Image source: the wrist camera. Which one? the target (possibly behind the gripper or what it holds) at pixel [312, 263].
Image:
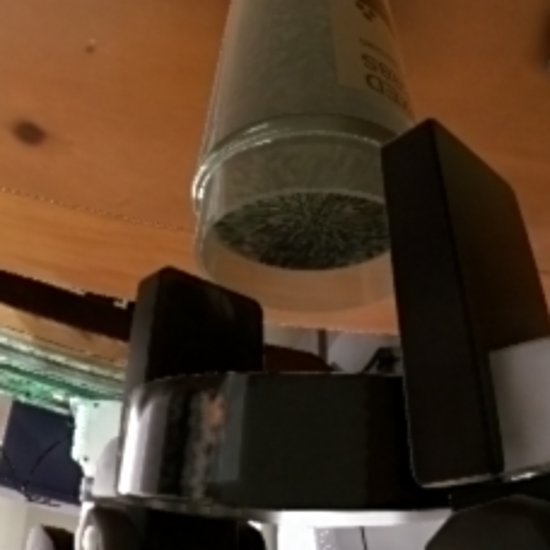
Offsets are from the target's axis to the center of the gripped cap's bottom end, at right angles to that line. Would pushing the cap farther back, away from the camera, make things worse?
No

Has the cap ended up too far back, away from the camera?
No

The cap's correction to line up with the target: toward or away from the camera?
Away

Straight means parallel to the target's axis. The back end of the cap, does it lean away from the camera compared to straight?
Yes

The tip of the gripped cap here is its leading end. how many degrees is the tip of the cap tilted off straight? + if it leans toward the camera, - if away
+3°

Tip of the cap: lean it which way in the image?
Left
